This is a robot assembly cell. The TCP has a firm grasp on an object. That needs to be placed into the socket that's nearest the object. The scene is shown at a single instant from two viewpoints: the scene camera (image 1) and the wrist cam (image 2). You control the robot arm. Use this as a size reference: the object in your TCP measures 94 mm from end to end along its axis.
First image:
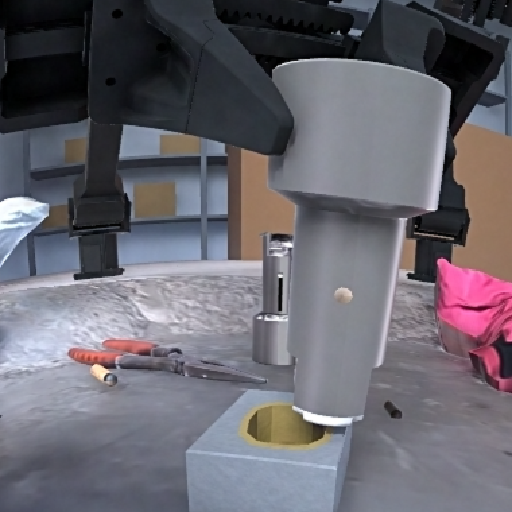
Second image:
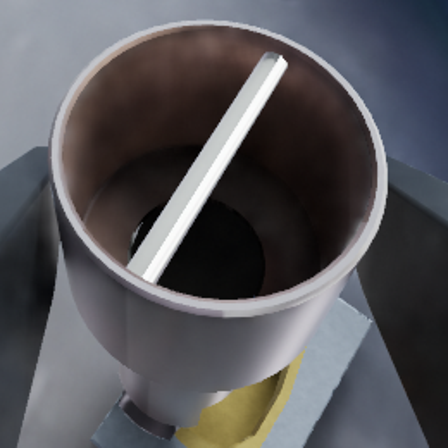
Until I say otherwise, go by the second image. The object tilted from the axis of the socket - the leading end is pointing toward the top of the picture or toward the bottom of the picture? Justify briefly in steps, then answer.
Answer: Leading end at (179, 359)
50 mm back along its center line: (193, 276)
If it were straight, that would be at (183, 329)
The difference has a component of 53.5 px toward the top of the picture
At about 6.14 px/mm, that's 53.5 / 6.14 = 8.7 mm
Its rear end leans asin(8.7 / 50) = 10° that way, so its leading end points toward the bottom of the picture
So: down
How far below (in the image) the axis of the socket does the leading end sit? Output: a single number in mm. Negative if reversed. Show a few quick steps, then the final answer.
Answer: Leading end at (179, 359), socket at (235, 364)
Gap along the axis ≈ 5.3 mm
Pushed straight in, it lands at (178, 362)
Its miss has a component of 2.4 px toward the top of the picture
Scale that way ≈ 4.67 px/mm
Offset = 2.4 / 4.67 = 0.5 mm
So: -0.5
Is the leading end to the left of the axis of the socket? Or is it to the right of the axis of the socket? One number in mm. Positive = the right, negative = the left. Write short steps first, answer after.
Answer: Leading end at (179, 359), socket at (235, 364)
Gap along the axis ≈ 5.3 mm
Pushed straight in, it lands at (178, 362)
Its miss has a component of 56.2 px to the left
Scale that way ≈ 4.26 px/mm
Offset = 56.2 / 4.26 = 13.2 mm
So: -13.2
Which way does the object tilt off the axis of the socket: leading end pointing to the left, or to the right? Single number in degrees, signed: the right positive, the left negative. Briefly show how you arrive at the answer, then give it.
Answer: Leading end at (179, 359)
50 mm back along its center line: (193, 276)
If it were straight, that would be at (183, 329)
The difference has a component of 11.7 px to the right
At about 5.83 px/mm, that's 11.7 / 5.83 = 2.0 mm
Its rear end leans asin(2.0 / 50) = 2° that way, so its leading end points to the left
So: -2
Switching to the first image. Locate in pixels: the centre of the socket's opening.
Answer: (288, 422)
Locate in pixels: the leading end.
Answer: (328, 402)
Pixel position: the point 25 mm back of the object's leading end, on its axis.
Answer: (338, 324)
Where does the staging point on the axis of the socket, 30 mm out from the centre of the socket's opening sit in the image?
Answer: (291, 322)
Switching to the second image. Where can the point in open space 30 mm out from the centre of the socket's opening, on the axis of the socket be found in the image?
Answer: (247, 349)
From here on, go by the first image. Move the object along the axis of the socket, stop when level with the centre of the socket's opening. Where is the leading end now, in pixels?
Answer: (327, 418)
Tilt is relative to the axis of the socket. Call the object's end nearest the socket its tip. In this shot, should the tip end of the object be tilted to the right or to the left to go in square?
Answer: It should be tilted to the right.
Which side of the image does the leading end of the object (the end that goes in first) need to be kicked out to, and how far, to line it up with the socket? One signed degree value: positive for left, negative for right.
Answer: -3°
